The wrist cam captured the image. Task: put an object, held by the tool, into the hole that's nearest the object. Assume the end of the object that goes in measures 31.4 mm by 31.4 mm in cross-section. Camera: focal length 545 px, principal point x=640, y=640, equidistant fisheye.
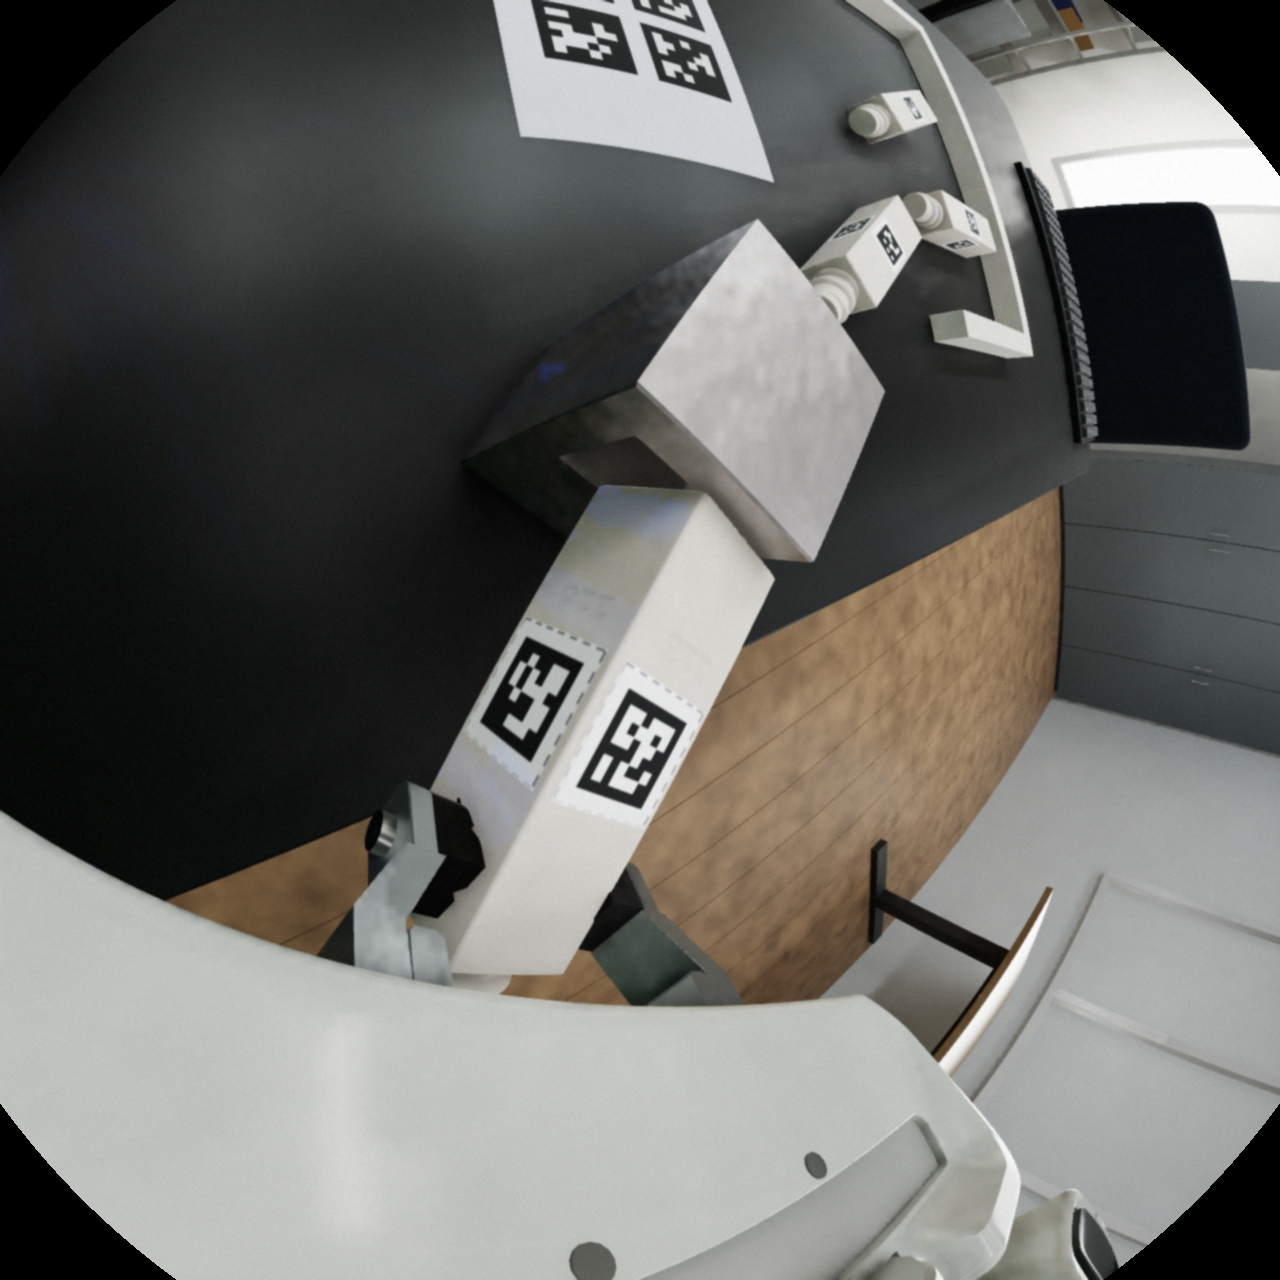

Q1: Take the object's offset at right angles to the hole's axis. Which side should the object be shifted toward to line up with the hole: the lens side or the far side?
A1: the lens side
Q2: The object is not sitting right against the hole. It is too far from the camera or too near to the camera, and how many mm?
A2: Too far from the camera, by 2.3 mm.
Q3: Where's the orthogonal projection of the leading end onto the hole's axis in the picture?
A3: x=643, y=499
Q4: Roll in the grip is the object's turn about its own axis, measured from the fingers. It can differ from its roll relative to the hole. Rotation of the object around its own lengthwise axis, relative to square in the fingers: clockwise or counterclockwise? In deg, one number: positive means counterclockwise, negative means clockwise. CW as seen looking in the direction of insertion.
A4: -10
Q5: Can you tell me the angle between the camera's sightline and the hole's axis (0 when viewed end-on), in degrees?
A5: 68°
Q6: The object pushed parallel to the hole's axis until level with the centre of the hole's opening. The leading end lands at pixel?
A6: x=692, y=523
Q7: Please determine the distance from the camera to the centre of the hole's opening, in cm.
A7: 11.8 cm
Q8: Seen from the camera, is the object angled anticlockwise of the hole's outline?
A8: No
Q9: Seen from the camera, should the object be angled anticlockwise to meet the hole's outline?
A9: Yes
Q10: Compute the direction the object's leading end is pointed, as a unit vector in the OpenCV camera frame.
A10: [0.47, -0.87, 0.14]
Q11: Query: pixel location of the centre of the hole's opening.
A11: x=646, y=493
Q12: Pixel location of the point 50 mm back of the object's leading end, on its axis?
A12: x=577, y=734
